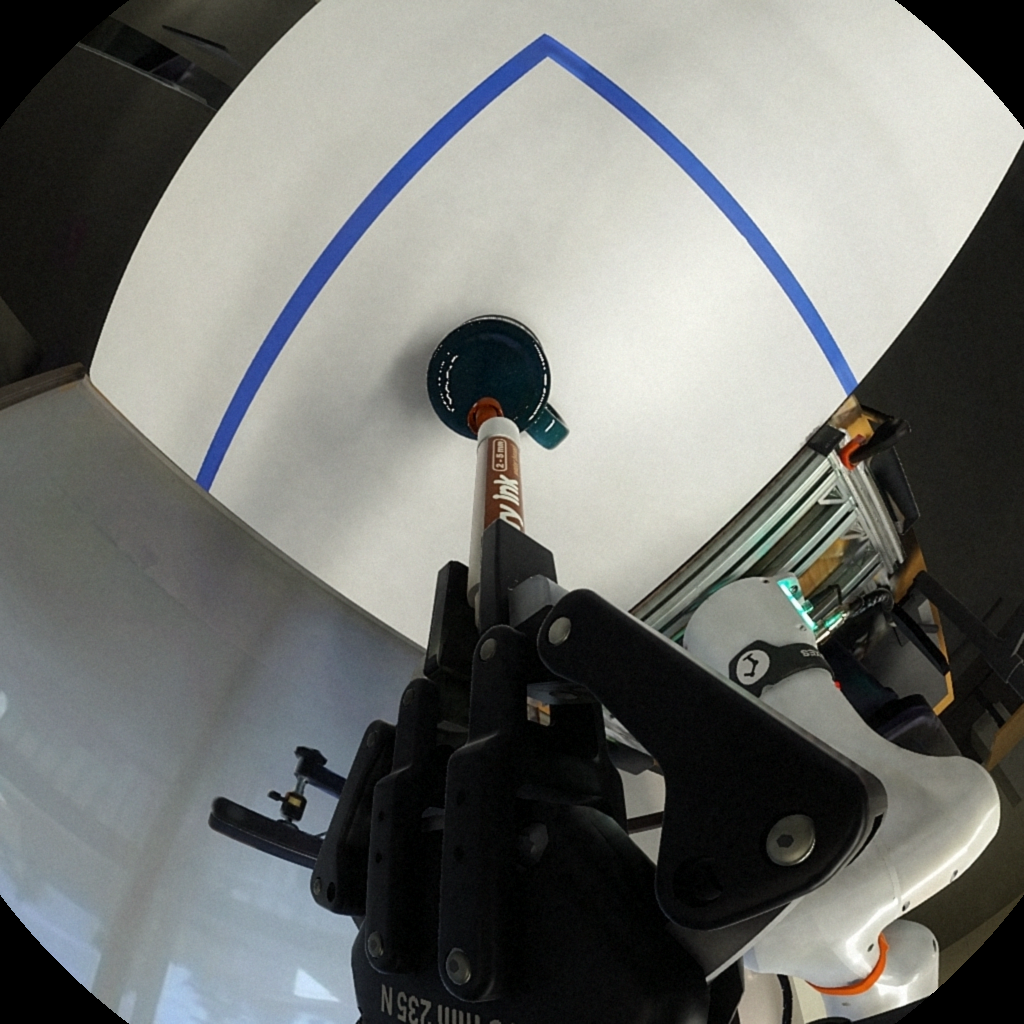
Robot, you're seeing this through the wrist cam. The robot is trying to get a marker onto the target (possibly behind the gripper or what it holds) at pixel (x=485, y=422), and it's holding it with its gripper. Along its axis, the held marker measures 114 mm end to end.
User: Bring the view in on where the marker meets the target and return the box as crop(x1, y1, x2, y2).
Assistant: crop(450, 390, 550, 490)
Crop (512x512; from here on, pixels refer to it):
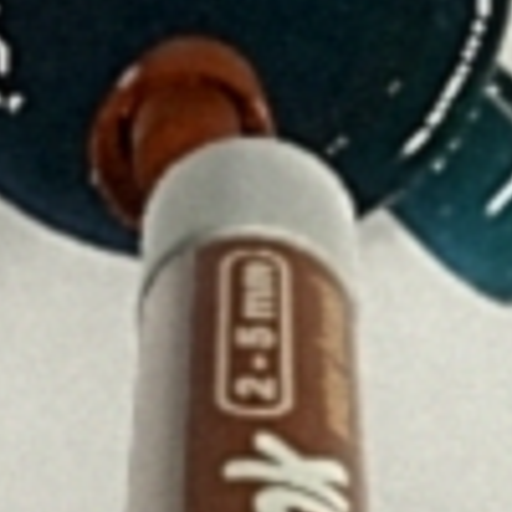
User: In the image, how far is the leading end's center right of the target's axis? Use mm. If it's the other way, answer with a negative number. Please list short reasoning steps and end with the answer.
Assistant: Leading end at (249, 229), target at (180, 167)
Gap along the axis ≈ 22.0 mm
Pushed straight on, it lands at (252, 167)
Its miss has a component of 71.9 px right
Scale that way ≈ 10.56 px/mm
Offset = 71.9 / 10.56 = 6.8 mm
So: 6.8
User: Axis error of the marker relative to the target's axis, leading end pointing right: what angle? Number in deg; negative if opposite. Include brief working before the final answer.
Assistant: Leading end at (249, 229)
30 mm back along its center line: (247, 421)
If it were straight, that would be at (243, 340)
The difference has a component of 3.2 px right
At about 13.57 px/mm, that's 3.2 / 13.57 = 0.2 mm
Its rear end leans asin(0.2 / 30) = 0° that way
So: 0
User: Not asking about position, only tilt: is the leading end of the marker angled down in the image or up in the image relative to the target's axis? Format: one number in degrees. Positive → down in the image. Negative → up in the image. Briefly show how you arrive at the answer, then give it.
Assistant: Leading end at (249, 229)
30 mm back along its center line: (247, 421)
If it were straight, that would be at (243, 340)
The difference has a component of 84.9 px down in the image
At about 12.77 px/mm, that's 84.9 / 12.77 = 6.6 mm
Its rear end leans asin(6.6 / 30) = 13° that way, so its leading end points up in the image
So: -13
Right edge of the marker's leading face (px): (354, 228)
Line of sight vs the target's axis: 14°
